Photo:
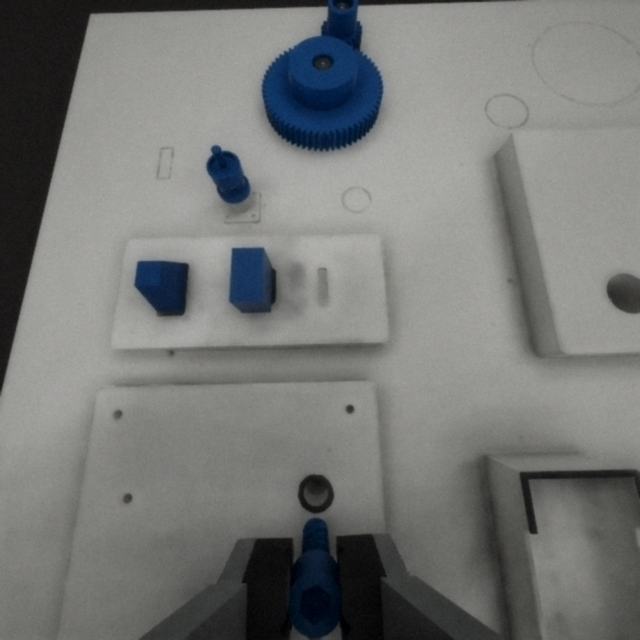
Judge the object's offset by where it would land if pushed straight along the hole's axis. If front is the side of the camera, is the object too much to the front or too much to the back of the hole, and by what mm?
Too much to the back, 8 mm.

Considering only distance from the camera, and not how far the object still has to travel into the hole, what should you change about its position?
Move it closer to the camera

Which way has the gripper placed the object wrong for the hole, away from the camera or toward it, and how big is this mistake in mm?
Away from the camera, 8 mm.
